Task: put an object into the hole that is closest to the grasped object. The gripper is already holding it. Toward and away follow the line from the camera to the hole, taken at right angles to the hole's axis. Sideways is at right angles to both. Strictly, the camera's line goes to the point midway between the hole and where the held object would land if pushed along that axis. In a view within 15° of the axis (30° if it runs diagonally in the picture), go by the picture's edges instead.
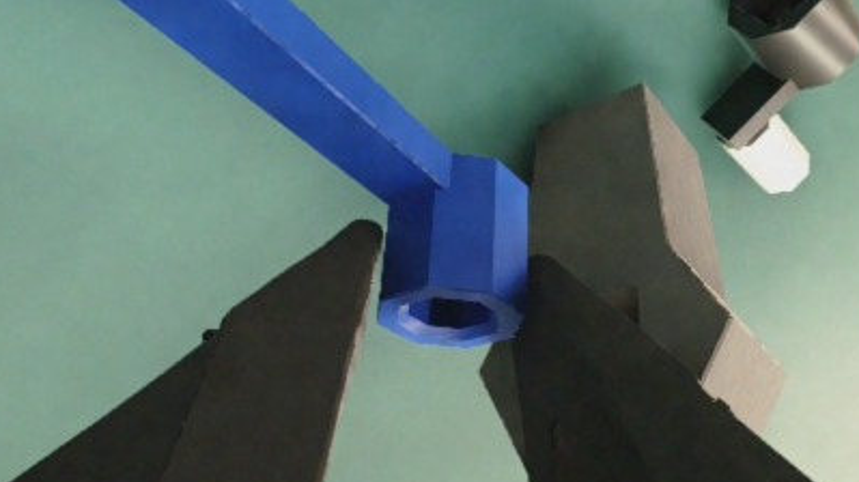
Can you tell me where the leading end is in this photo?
(492, 279)

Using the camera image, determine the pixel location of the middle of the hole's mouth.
(591, 347)

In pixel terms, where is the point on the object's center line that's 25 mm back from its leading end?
(370, 196)

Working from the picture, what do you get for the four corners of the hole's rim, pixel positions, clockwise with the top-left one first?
(546, 308), (637, 284), (642, 392), (544, 409)

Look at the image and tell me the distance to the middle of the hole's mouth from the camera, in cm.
13.5 cm

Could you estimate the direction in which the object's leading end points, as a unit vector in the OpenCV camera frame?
[0.58, 0.39, 0.71]

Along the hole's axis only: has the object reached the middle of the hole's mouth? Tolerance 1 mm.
No

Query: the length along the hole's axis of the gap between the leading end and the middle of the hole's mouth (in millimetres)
35.0

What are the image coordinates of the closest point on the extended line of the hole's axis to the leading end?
(472, 263)

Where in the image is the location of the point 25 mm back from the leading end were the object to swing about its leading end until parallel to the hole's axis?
(367, 191)

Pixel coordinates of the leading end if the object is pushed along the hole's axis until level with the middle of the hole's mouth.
(611, 363)

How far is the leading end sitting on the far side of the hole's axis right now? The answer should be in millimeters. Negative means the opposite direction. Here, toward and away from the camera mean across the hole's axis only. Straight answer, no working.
-5.3

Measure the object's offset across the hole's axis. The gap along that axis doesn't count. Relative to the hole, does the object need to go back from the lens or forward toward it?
Back from the lens, 5.3 mm.

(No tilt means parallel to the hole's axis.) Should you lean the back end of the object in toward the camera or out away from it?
away

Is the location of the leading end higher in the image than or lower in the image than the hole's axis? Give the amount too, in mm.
0.3 mm lower

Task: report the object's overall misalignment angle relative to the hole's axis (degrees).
2
